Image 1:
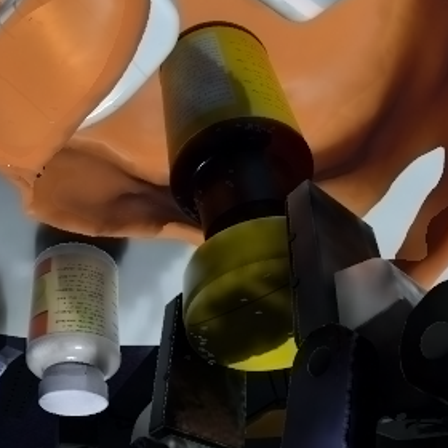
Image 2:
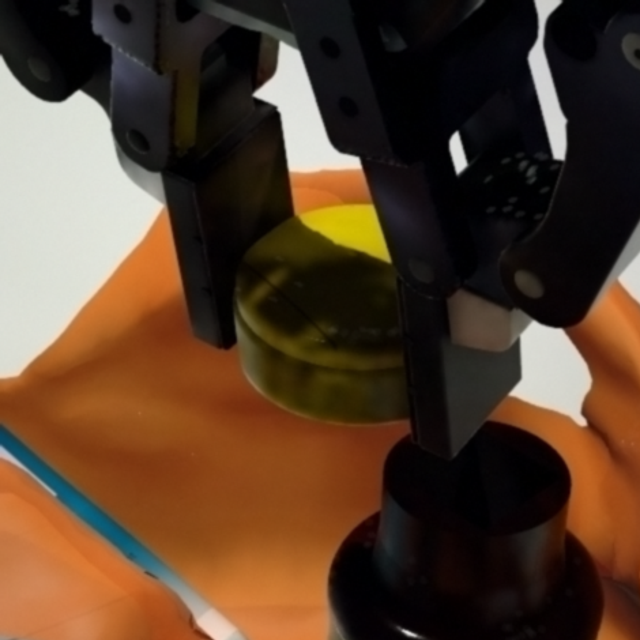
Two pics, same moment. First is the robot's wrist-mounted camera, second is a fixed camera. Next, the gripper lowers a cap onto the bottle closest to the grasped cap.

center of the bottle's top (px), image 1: [257, 236]
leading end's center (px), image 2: [362, 346]
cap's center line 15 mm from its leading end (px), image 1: [278, 330]
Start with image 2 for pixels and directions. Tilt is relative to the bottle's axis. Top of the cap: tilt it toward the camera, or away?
Away
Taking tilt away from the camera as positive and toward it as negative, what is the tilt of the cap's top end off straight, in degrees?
-3°
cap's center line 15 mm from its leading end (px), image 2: [362, 271]
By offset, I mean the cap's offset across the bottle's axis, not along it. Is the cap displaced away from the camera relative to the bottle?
No
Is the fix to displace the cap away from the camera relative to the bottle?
Yes
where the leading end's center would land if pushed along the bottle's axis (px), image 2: [354, 490]
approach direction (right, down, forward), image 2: [-0.09, 0.81, 0.58]
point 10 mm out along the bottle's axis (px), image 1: [264, 262]
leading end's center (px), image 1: [267, 276]
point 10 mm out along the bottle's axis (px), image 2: [482, 429]
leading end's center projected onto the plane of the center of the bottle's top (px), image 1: [245, 188]
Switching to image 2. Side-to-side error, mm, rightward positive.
-20.9 mm
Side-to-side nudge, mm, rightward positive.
20.9 mm
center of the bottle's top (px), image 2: [477, 475]
